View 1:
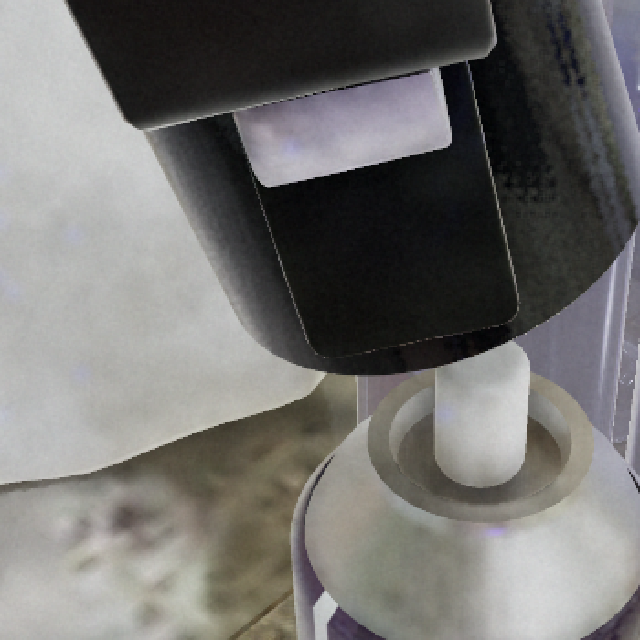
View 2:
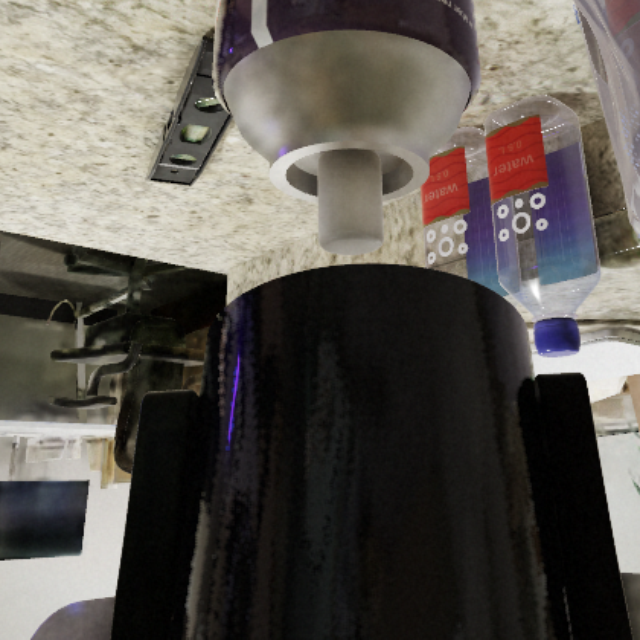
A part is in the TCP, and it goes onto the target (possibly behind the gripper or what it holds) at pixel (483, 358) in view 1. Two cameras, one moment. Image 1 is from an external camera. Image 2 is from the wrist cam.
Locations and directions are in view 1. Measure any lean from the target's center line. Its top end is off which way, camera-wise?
Toward the camera.

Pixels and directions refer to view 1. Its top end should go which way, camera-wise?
Away from the camera.

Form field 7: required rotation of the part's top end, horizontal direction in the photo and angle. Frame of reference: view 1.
Right, 18°

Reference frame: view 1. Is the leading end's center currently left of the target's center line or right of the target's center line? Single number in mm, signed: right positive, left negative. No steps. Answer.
-6.6

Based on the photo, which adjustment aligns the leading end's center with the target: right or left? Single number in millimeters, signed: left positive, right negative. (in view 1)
-6.6

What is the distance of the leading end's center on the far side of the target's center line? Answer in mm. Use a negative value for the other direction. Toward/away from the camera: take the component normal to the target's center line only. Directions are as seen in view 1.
2.3

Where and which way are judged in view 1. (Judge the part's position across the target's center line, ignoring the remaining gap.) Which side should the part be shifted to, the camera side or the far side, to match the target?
The camera side, 2.3 mm.

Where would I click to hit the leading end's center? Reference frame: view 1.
(432, 218)

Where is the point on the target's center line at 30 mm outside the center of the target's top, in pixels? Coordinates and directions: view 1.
(490, 162)

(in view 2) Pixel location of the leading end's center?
(368, 352)

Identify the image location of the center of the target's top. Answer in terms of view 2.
(351, 247)

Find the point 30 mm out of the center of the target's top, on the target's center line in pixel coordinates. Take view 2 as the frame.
(354, 419)

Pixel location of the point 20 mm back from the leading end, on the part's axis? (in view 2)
(370, 475)

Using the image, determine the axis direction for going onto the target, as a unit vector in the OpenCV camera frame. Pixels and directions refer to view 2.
[-0.04, -0.93, 0.37]

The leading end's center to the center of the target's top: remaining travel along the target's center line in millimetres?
20.2 mm

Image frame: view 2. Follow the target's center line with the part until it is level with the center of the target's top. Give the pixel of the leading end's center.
(365, 235)

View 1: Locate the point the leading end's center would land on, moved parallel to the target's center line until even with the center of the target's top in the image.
(431, 345)

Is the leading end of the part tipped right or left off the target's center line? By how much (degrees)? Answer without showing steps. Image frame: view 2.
1° right
